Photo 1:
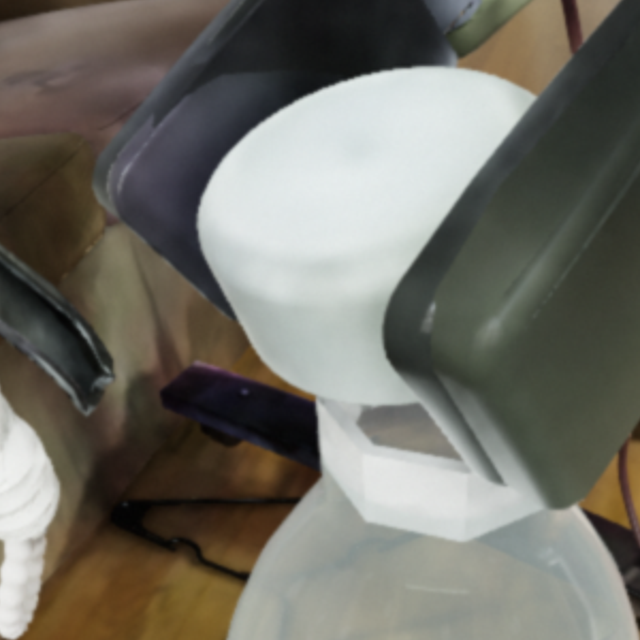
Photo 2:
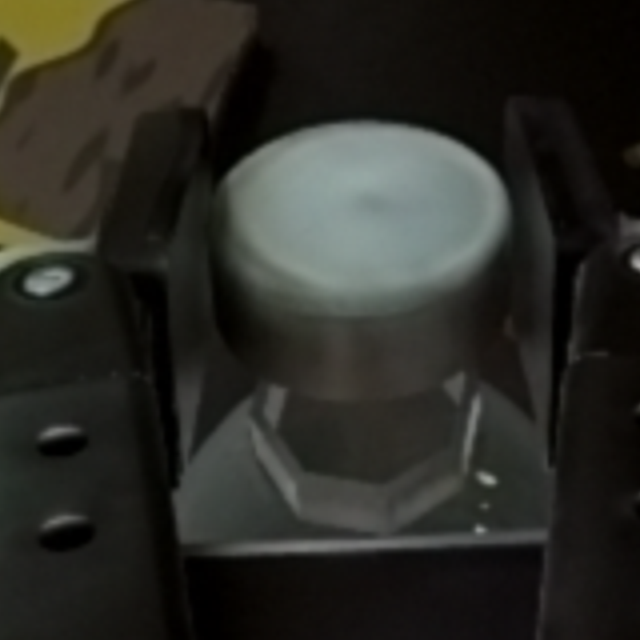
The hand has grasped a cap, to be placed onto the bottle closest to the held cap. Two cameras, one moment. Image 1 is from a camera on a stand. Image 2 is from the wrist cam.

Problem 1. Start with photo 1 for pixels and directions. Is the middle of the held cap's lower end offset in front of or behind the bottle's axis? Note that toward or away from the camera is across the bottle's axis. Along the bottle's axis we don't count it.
in front
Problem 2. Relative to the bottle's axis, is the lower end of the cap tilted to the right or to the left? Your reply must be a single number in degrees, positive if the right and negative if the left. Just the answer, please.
+11
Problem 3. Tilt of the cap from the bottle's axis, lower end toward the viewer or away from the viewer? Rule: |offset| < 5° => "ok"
away
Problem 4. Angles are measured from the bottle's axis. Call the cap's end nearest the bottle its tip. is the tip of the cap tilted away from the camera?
yes
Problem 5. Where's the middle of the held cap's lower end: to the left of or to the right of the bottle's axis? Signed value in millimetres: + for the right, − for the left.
-2.5
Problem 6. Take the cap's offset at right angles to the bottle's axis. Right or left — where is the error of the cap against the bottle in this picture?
Left
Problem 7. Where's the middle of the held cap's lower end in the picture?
(412, 272)
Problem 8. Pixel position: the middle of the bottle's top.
(443, 385)
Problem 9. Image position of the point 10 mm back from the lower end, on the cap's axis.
(378, 176)
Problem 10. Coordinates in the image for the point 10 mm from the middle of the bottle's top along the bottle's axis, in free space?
(441, 292)
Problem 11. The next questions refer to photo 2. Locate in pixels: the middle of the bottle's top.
(364, 392)
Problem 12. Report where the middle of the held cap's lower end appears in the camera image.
(362, 297)
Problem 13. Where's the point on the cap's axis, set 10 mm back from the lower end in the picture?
(359, 219)
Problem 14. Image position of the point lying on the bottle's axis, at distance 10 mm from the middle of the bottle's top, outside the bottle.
(361, 342)
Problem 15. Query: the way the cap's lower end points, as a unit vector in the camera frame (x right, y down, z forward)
[0.01, 0.83, 0.56]
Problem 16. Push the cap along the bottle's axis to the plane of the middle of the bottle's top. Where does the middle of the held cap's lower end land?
(366, 366)
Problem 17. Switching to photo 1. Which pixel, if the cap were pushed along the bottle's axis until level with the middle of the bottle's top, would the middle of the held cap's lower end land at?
(417, 398)
